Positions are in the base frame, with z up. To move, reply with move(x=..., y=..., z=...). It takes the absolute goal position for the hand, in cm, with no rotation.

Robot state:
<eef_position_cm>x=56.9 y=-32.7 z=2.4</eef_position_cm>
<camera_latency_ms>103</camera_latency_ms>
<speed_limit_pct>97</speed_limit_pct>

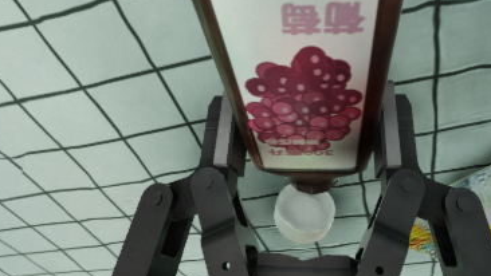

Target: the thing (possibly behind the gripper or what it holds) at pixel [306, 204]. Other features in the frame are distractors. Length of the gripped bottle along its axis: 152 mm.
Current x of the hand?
56.9
